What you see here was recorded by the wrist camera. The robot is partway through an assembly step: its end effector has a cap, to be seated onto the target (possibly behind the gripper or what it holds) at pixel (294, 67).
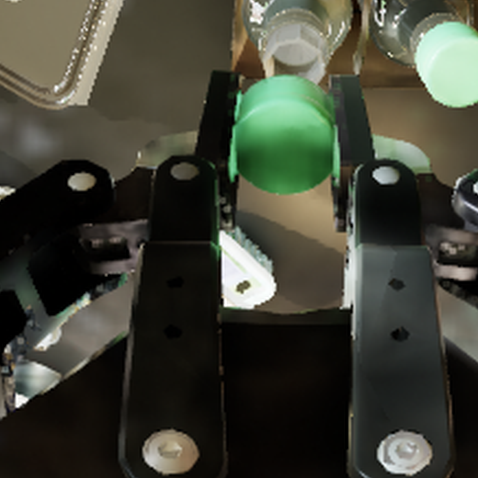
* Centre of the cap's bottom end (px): x=285, y=119
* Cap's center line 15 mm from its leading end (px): x=285, y=144
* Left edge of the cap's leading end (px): x=236, y=116
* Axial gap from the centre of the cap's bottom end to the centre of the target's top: 38 mm
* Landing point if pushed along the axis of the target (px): x=289, y=67
